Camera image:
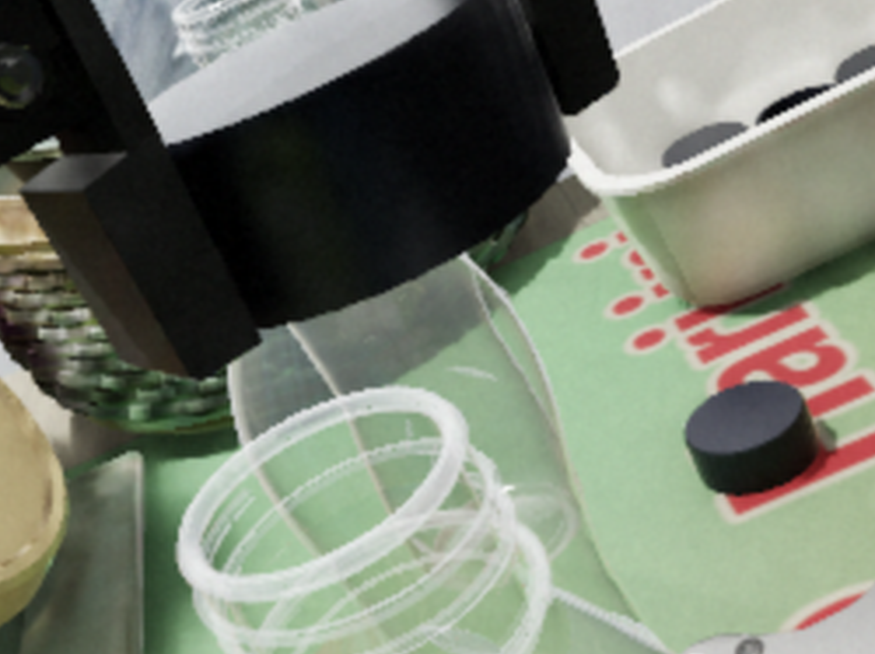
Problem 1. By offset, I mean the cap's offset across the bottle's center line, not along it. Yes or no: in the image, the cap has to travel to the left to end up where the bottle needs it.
Yes
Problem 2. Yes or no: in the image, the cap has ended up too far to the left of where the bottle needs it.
No
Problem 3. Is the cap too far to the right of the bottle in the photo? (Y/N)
Y
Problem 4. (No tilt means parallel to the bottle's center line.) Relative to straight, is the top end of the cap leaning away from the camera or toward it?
It leans 4 degrees away from the camera.
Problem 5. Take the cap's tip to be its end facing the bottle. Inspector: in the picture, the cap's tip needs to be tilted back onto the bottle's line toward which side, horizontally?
Right
